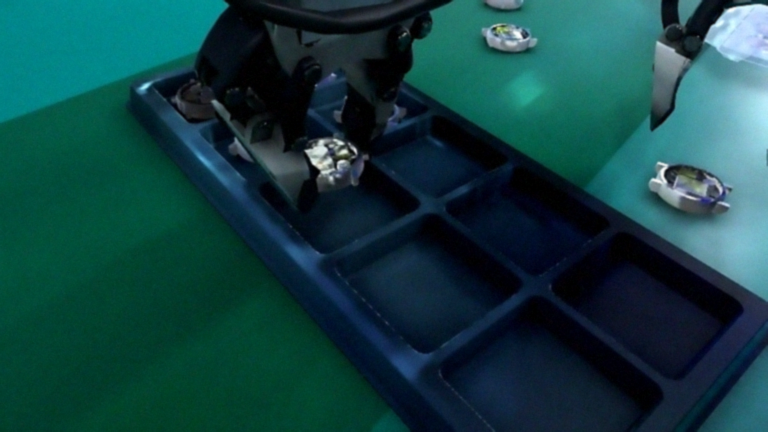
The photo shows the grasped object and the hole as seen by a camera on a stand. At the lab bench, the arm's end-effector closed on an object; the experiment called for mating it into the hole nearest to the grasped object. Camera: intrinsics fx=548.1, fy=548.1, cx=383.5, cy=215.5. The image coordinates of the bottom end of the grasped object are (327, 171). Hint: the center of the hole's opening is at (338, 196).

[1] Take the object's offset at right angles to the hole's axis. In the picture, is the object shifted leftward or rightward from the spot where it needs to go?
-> It's shifted leftward.

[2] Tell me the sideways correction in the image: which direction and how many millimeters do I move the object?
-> Right, 5.6 mm

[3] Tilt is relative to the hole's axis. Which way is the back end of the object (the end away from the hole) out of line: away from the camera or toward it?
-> Away from the camera

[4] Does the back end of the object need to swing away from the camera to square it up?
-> No

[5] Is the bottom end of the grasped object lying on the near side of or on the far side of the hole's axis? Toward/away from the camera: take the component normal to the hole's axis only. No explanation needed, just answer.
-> Far side

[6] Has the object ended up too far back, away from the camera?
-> Yes

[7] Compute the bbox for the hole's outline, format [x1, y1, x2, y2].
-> [253, 147, 425, 257]

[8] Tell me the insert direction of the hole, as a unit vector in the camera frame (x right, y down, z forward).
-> [-0.06, 0.75, 0.66]

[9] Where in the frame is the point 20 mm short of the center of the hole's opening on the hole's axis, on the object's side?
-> (339, 164)

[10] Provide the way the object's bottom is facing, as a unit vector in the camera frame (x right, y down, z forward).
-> [0.05, 0.77, 0.64]

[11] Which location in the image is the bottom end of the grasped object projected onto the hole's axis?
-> (338, 183)

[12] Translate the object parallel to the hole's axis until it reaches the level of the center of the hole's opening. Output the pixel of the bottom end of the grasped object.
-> (327, 185)
